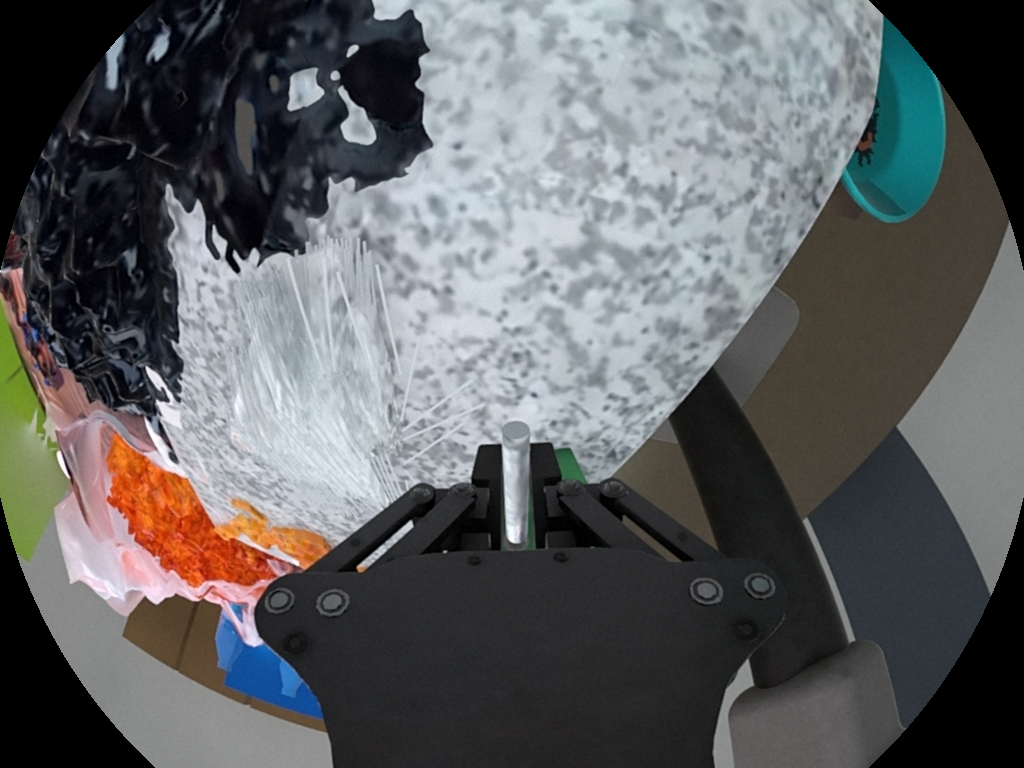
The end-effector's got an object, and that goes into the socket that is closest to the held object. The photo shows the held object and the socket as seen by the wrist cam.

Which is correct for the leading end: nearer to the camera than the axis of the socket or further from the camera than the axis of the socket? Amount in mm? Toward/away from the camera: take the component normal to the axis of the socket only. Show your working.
Leading end at [517, 534], socket at [516, 540]
Gap along the axis ≈ 9.0 mm
Pushed straight in, it lands at [517, 544]
Its miss has a component of 4.5 px nearer to the camera
Scale that way ≈ 2.13 px/mm
Offset = 4.5 / 2.13 = 2.1 mm
=> nearer, 2.1 mm
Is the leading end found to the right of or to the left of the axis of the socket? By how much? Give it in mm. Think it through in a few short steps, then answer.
Leading end at [517, 534], socket at [516, 540]
Gap along the axis ≈ 9.0 mm
Pushed straight in, it lands at [517, 544]
Its miss has a component of 1.0 px to the right
Scale that way ≈ 2.46 px/mm
Offset = 1.0 / 2.46 = 0.4 mm
=> right, 0.4 mm
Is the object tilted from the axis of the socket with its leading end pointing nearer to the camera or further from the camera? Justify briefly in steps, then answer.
If it were straight, the object would be seen about 28° from end-on
It's seen about 32° from end-on
Its rear end leans 32 - 28 = 4° further from the camera, so its leading end points nearer to the camera
=> nearer
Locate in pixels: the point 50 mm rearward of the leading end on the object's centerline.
[516, 441]
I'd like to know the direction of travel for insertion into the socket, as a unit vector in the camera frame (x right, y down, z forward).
[0.02, 0.78, 0.62]
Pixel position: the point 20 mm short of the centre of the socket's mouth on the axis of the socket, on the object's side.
[515, 516]
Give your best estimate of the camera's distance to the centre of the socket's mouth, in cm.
15.2 cm
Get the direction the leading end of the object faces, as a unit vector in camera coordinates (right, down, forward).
[0.02, 0.83, 0.56]
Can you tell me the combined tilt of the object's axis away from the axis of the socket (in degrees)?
5°
